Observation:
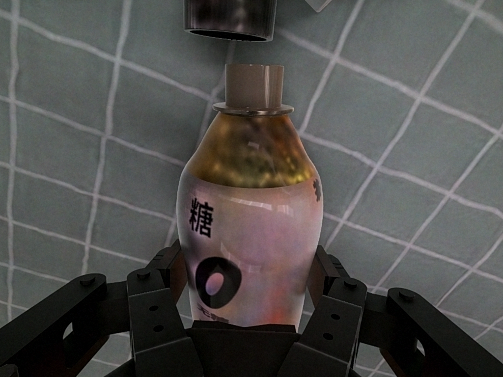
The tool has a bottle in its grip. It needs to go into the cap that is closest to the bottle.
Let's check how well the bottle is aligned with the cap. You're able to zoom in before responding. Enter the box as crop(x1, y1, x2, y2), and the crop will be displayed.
crop(100, 0, 350, 250)
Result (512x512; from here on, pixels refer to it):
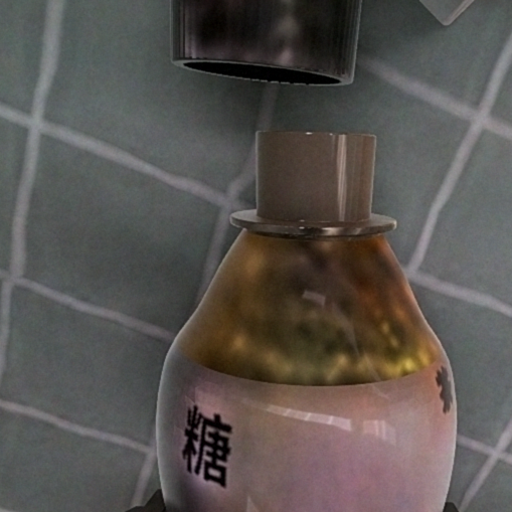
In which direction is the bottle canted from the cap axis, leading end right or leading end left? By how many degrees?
Left, 3°
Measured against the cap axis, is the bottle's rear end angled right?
Yes
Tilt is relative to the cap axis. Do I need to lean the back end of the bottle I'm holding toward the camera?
No.
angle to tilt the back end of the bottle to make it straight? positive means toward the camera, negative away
-2°
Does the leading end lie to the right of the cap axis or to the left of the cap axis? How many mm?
Right, 10 mm
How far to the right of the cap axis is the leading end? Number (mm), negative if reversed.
10
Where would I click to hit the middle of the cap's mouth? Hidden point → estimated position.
[263, 73]
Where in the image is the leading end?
[316, 133]
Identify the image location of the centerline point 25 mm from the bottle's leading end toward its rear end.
[312, 269]
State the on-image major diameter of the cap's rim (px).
158 px
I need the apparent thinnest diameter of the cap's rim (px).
14 px
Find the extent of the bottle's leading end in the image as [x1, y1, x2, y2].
[256, 130, 376, 135]
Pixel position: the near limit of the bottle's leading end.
[319, 131]
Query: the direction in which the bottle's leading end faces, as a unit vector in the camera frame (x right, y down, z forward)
[0.03, -0.92, -0.39]
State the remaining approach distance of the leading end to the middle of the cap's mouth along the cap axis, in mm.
9 mm
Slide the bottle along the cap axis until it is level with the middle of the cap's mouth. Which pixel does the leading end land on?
[320, 79]
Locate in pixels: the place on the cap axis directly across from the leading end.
[260, 128]
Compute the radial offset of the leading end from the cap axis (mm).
10 mm
